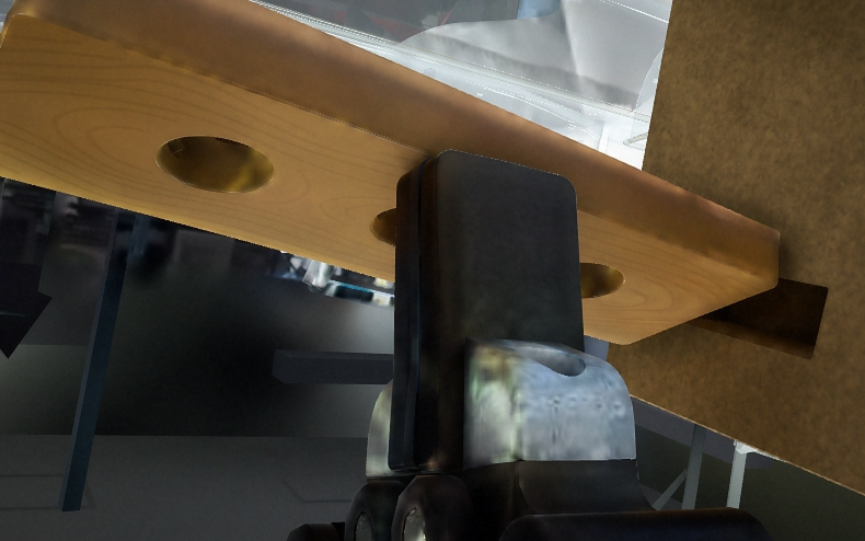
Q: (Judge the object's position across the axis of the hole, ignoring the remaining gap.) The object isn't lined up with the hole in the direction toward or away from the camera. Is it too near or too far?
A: Too far
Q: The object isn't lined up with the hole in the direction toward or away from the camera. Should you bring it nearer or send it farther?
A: Nearer
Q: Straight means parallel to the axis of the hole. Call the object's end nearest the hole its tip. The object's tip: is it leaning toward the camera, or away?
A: toward
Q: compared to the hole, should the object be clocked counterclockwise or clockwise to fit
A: clockwise
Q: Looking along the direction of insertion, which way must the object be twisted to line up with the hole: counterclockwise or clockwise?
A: clockwise
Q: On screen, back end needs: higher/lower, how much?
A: Lower, 9°
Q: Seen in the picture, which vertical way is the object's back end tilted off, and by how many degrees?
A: Up, 9°
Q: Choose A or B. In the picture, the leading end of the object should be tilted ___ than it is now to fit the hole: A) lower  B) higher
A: B
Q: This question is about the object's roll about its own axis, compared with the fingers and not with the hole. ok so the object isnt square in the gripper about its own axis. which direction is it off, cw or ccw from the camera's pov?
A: ccw
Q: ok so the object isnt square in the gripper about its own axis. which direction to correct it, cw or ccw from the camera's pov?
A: cw
